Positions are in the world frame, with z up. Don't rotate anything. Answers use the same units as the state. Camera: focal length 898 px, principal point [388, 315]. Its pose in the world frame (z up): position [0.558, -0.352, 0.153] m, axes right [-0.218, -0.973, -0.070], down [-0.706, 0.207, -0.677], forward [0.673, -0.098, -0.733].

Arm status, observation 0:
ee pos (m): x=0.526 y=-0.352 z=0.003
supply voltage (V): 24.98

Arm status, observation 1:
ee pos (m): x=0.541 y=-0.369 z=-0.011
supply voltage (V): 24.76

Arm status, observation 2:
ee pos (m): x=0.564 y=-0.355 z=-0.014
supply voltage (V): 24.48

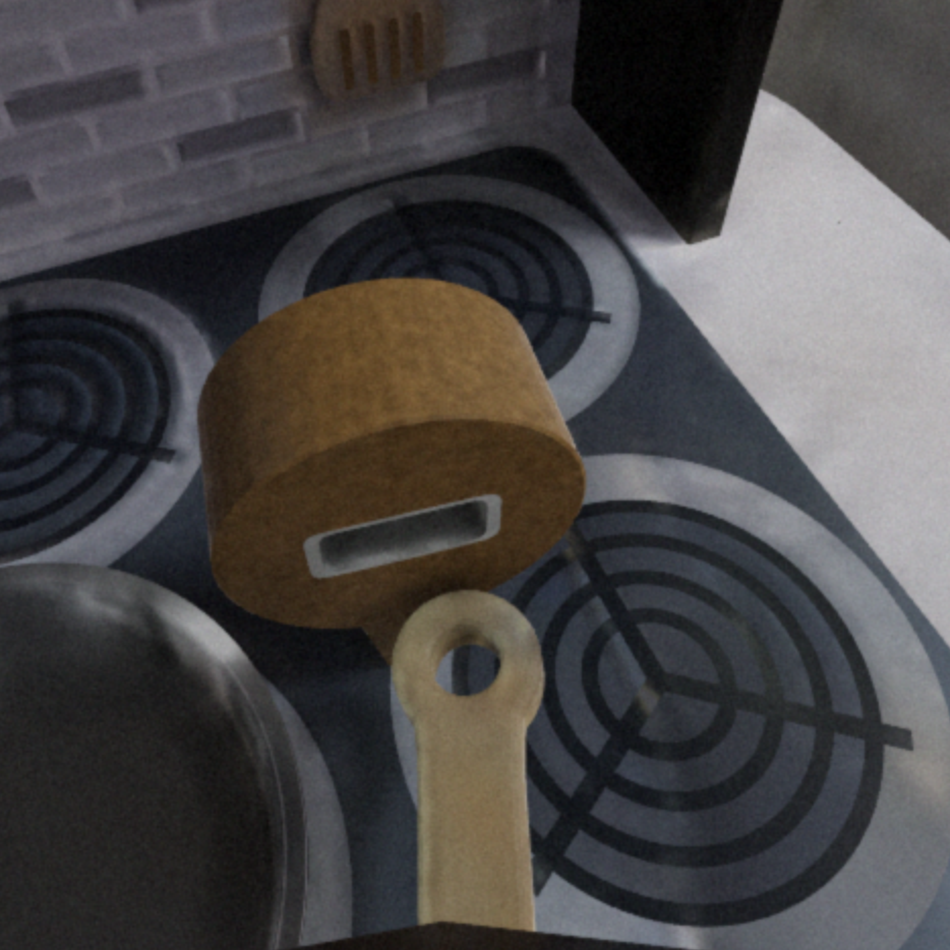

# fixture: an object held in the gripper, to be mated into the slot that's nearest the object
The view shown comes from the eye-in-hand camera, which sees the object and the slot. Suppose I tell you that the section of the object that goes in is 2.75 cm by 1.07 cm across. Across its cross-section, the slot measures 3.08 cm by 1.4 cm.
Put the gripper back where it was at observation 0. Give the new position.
x=0.526 y=-0.352 z=0.003
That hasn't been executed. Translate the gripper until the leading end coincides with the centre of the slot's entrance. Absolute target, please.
x=0.568 y=-0.345 z=0.007
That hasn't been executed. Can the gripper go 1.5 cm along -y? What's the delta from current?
x=0.000 y=-0.015 z=0.000
